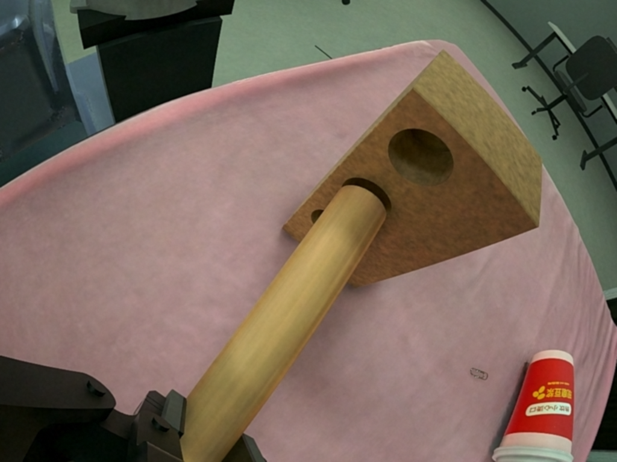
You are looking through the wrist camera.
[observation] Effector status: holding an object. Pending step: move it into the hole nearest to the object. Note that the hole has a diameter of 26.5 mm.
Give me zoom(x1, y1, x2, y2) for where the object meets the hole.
zoom(210, 160, 470, 420)
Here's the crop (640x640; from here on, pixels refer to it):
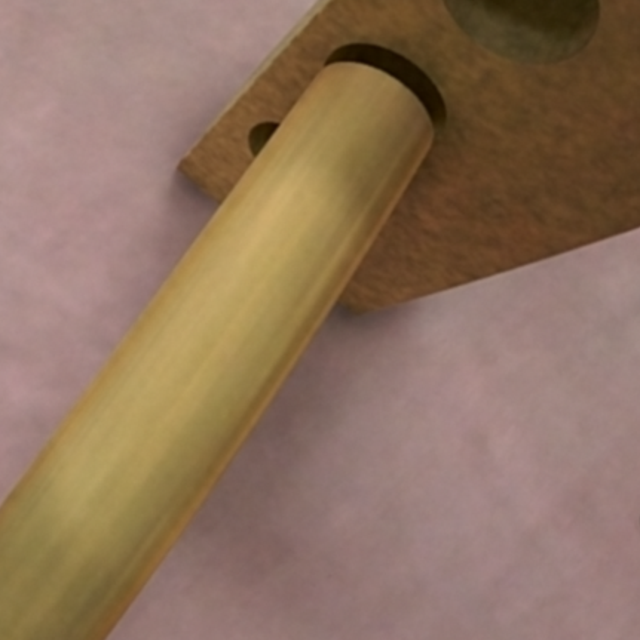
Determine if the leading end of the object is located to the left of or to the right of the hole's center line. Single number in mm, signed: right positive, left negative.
-0.1
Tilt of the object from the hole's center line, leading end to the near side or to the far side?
near side
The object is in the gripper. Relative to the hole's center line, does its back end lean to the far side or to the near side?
far side
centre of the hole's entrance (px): [383, 97]
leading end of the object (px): [375, 108]
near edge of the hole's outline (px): [408, 59]
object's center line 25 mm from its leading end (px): [309, 208]
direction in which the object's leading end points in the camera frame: [0.55, -0.74, 0.38]
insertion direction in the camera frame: [0.53, -0.71, 0.46]
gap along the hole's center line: 3.2 mm
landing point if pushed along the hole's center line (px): [382, 97]
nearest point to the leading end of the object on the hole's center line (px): [376, 108]
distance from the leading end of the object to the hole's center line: 0.1 mm
